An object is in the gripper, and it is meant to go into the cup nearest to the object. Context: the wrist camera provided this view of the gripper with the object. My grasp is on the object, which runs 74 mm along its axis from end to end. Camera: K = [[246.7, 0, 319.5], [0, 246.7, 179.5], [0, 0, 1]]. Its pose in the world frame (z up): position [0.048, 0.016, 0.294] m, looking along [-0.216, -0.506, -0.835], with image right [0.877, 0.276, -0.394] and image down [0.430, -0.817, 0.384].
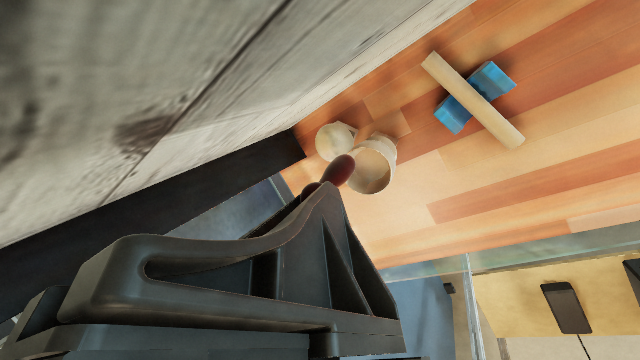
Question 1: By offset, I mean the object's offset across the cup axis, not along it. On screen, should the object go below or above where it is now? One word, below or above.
below
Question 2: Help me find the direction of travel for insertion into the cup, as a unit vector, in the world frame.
[0.00, 0.00, -1.00]
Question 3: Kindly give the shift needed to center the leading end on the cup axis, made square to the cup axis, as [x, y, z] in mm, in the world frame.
[15.3, -11.0, 0.0]
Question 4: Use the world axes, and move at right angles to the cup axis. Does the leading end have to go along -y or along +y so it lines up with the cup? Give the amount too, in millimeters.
11.0 mm -y
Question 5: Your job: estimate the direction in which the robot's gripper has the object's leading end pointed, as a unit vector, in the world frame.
[-0.02, -0.02, -1.00]
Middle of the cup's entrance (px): [365, 172]
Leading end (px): [345, 163]
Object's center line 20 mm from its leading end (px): [338, 172]
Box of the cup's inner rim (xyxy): [341, 148, 390, 194]
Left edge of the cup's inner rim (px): [341, 168]
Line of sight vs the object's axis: 25°
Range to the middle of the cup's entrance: 22.8 cm
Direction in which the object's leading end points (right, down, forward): [0.37, -0.37, 0.85]
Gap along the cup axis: 24.6 mm
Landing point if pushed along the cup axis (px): [354, 154]
